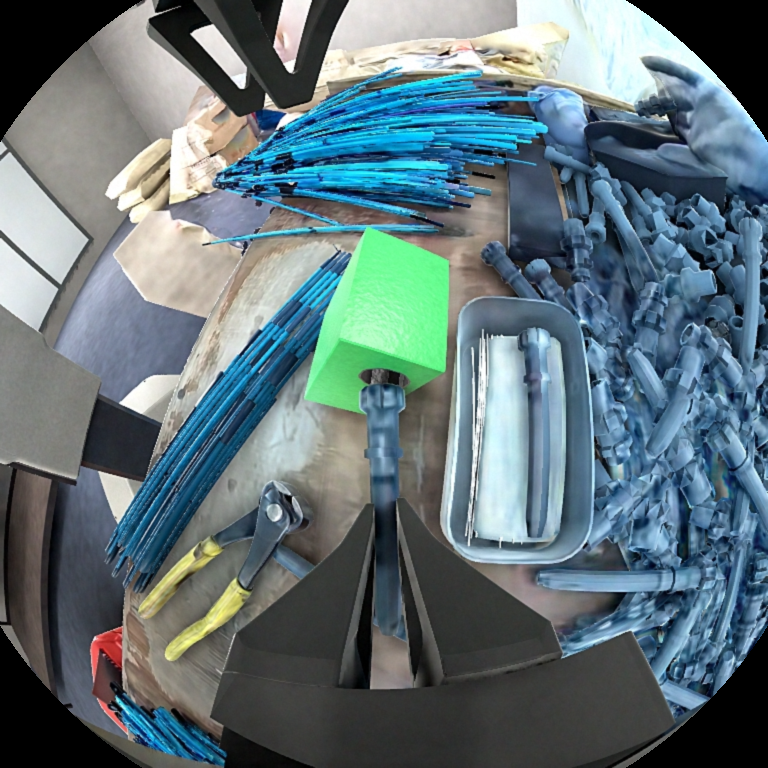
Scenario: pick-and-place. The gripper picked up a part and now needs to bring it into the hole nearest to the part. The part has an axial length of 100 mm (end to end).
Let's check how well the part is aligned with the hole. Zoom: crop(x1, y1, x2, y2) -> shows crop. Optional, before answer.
crop(280, 290, 510, 520)
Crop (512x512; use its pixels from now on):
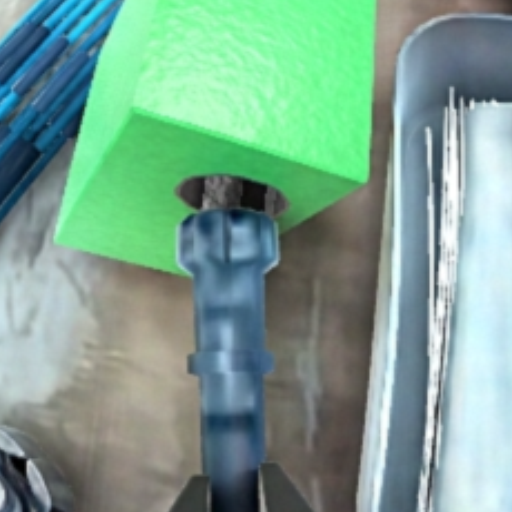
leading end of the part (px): (226, 218)
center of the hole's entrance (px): (232, 199)
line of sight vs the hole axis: 68°
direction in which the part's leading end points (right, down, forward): [-0.03, -0.96, 0.28]
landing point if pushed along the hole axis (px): (228, 207)
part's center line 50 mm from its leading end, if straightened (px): (185, 505)
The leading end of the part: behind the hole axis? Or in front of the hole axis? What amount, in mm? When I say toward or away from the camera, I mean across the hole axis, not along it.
behind, 4 mm
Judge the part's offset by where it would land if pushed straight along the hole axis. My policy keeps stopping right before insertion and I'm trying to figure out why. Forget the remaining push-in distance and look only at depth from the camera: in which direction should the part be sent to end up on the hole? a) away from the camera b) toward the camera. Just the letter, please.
b
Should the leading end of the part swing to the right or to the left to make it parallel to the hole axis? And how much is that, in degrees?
right, 9°
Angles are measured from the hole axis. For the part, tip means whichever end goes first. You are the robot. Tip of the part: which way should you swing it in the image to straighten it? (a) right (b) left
a
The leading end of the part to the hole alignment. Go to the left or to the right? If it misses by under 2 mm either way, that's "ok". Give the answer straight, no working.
ok
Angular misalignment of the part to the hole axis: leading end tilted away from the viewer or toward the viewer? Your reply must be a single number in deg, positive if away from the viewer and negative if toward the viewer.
-5
